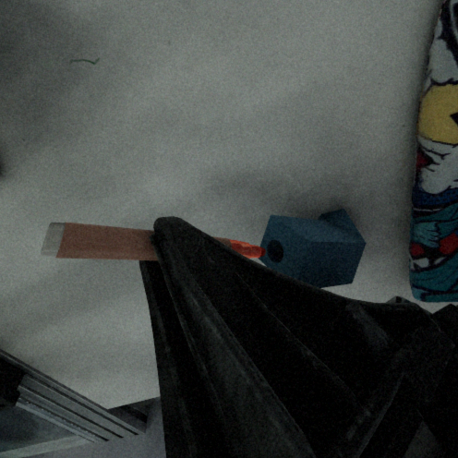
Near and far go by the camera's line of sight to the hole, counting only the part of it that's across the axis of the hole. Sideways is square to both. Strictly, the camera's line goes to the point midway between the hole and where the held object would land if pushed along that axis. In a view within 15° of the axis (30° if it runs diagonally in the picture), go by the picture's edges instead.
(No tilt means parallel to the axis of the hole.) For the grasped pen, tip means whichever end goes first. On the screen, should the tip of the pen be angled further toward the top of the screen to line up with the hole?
Yes
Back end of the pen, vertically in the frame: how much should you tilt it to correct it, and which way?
3°, down
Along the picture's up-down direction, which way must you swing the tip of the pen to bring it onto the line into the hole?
Upward
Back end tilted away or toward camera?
away
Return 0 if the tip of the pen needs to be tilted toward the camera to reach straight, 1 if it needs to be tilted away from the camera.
1
